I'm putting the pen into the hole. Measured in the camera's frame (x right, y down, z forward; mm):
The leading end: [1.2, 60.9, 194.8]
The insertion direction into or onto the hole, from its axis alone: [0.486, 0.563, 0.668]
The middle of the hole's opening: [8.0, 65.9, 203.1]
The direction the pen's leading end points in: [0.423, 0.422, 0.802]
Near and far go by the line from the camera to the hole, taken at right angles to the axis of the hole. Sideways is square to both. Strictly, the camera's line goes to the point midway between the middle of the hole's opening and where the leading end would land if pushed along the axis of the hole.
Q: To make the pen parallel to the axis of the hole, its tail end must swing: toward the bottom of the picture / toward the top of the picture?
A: up
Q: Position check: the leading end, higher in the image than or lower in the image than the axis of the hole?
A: lower
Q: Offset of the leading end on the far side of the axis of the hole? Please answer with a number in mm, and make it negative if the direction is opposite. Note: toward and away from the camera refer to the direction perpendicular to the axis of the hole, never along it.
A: 0
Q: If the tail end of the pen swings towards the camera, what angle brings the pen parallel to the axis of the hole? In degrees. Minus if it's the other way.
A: -10
